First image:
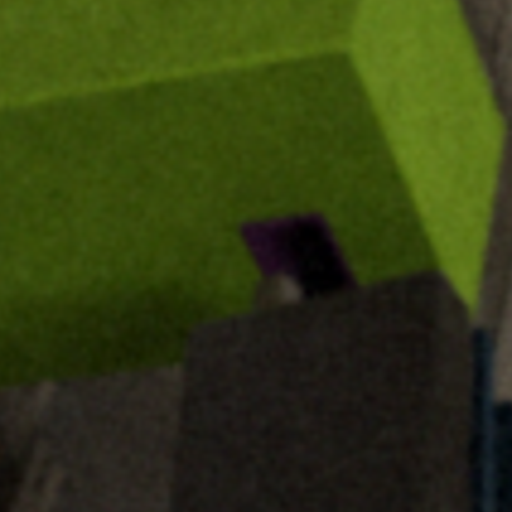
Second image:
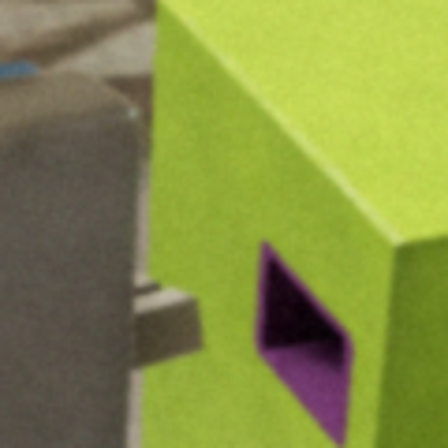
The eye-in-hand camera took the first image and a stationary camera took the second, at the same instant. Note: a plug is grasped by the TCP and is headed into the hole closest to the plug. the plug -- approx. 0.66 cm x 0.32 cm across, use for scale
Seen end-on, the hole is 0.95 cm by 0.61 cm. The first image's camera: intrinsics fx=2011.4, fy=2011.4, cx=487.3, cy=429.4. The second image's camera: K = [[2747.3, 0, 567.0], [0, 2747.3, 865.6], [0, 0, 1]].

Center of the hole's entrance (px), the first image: [304, 269]
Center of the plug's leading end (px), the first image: [294, 298]
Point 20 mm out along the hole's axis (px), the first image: [257, 458]
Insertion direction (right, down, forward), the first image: [0.12, -0.75, 0.65]
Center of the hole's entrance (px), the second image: [302, 344]
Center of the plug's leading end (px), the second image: [170, 310]
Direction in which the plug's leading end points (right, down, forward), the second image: [0.77, -0.35, 0.53]
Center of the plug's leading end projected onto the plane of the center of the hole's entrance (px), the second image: [279, 291]
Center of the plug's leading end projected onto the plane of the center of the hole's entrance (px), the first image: [309, 239]

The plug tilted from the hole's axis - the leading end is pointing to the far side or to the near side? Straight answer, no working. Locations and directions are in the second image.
Far side

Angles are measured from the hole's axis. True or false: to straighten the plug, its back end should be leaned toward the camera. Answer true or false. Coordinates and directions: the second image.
false

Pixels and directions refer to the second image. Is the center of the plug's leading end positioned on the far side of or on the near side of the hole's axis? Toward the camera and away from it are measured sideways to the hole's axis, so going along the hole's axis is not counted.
Far side

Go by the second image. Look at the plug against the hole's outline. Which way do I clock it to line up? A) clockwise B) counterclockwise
A

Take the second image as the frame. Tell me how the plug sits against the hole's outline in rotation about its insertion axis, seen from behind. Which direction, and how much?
Counterclockwise, 16 degrees
